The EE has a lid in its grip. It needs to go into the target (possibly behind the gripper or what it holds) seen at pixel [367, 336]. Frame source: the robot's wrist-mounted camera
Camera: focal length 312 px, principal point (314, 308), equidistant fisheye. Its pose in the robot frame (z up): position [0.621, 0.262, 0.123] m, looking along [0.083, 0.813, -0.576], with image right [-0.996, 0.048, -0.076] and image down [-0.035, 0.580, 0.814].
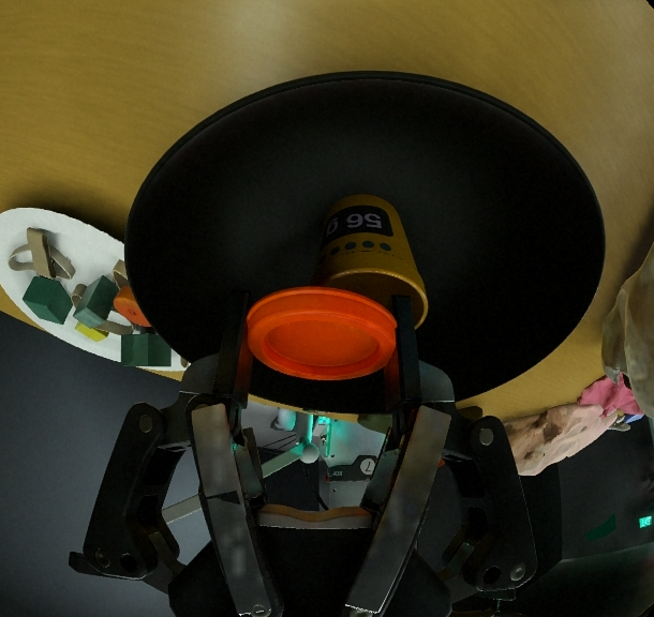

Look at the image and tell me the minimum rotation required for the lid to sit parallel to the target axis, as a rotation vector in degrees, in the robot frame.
[-1, 0, 0]

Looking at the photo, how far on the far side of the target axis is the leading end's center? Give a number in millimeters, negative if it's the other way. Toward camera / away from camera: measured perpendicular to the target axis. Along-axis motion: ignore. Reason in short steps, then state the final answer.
Leading end at (322, 332), target at (367, 336)
Gap along the axis ≈ 1.2 mm
Pushed straight in, it lands at (322, 329)
Its miss has a component of 6.0 px nearer to the camera
Scale that way ≈ 1.47 px/mm
Offset = 6.0 / 1.47 = 4.1 mm
Final answer: -4.1

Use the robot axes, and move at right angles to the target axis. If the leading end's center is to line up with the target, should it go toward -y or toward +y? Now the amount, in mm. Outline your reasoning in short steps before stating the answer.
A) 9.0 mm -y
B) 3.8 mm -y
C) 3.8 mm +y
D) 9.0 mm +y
Move to the right ≈ 16.0 mm, along [-1.00, -0.02, 0.00]
Move further from the camera ≈ 4.1 mm, along [-0.02, 1.00, 0.00]
y: 16.0 × -0.02 + 4.1 × 1.0 = 3.8 mm
Final answer: C

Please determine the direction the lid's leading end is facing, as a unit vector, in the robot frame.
[0.00, 0.01, -1.00]

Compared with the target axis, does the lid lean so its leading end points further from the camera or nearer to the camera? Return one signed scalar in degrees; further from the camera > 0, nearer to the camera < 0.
1

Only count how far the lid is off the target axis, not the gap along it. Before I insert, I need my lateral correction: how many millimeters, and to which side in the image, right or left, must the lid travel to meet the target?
16.0 mm, right

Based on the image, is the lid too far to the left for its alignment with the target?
Yes

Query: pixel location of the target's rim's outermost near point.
(392, 75)

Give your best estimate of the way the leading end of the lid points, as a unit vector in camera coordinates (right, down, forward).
[0.07, -0.81, 0.58]

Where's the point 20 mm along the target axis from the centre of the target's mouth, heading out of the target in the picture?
(367, 389)
